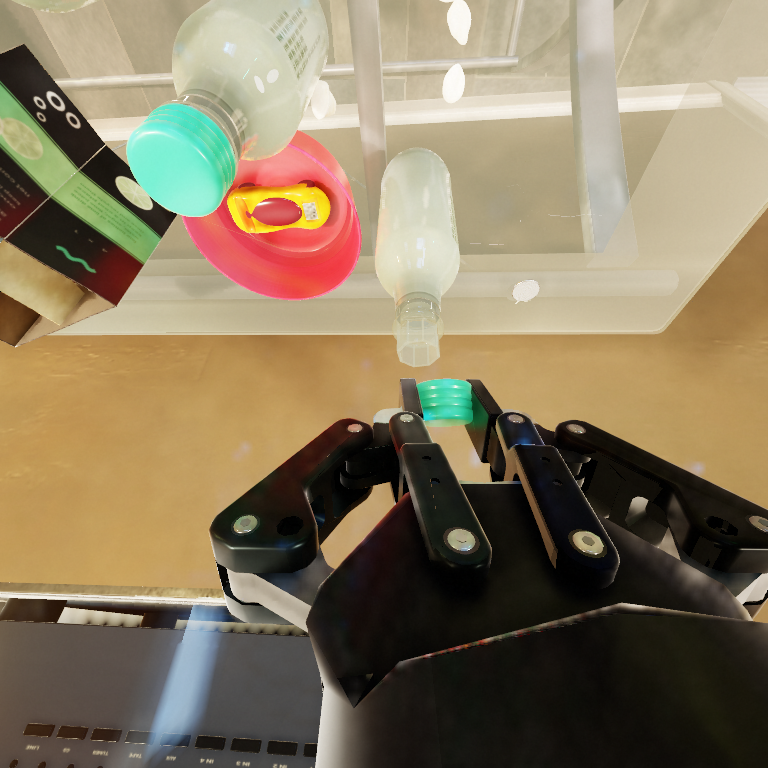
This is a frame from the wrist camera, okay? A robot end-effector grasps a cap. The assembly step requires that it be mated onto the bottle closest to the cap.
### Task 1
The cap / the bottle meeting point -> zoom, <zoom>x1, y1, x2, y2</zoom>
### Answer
<zoom>390, 300, 530, 440</zoom>
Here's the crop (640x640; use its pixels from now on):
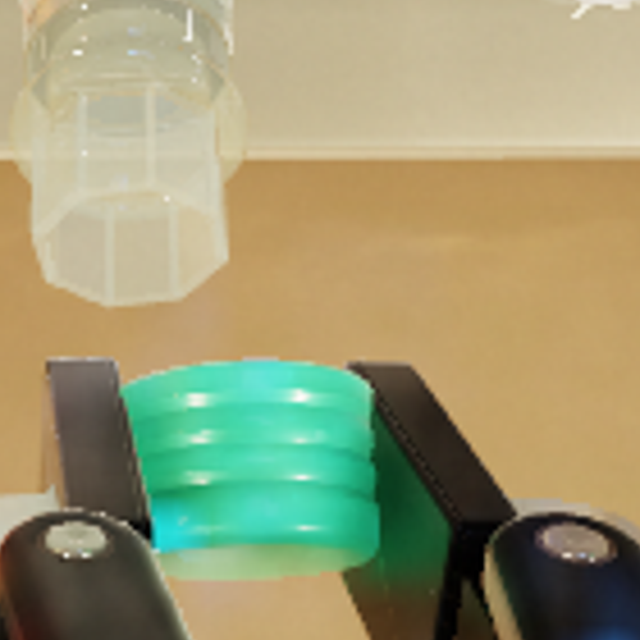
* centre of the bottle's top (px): [130, 246]
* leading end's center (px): [238, 392]
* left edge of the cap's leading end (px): [106, 397]
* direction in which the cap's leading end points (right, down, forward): [-0.01, -0.97, 0.26]
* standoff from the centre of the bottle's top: 15.3 mm
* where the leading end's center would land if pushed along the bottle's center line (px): [230, 271]
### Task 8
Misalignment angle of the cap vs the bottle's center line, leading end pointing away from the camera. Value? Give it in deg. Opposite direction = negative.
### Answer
-20
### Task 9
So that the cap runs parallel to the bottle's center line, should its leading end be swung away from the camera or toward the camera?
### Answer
away
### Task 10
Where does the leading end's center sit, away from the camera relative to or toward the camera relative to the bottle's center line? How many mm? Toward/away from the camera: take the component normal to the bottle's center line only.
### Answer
away, 4.9 mm
